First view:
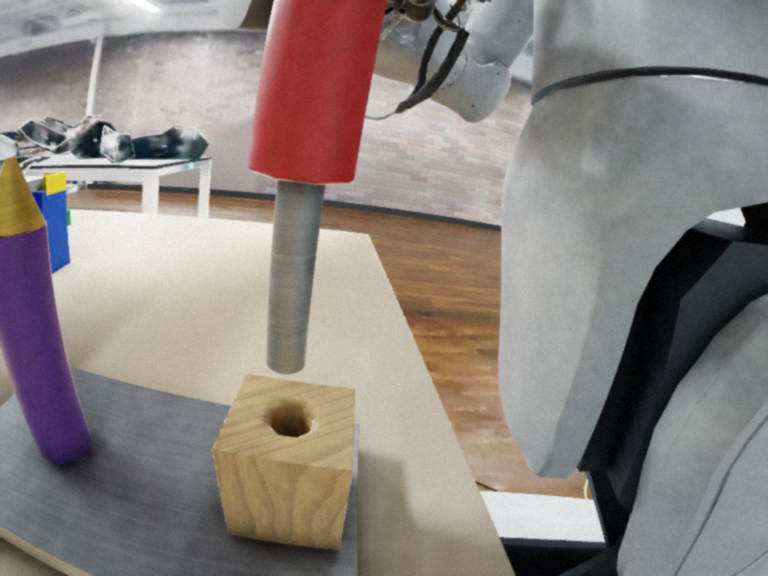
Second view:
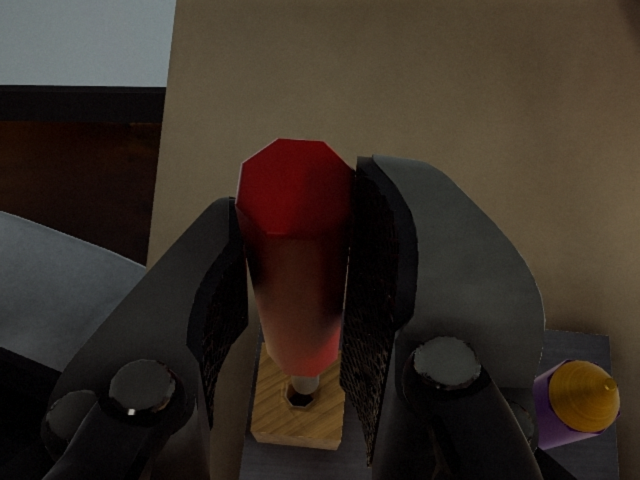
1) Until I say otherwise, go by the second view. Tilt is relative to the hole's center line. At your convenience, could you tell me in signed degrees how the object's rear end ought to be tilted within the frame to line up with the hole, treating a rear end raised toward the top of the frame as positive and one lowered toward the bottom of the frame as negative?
-4°

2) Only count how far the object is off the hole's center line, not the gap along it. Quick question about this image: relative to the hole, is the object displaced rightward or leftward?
It's displaced rightward.

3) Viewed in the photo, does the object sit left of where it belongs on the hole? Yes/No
No

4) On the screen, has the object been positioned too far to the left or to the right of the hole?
It has been positioned too far to the right.
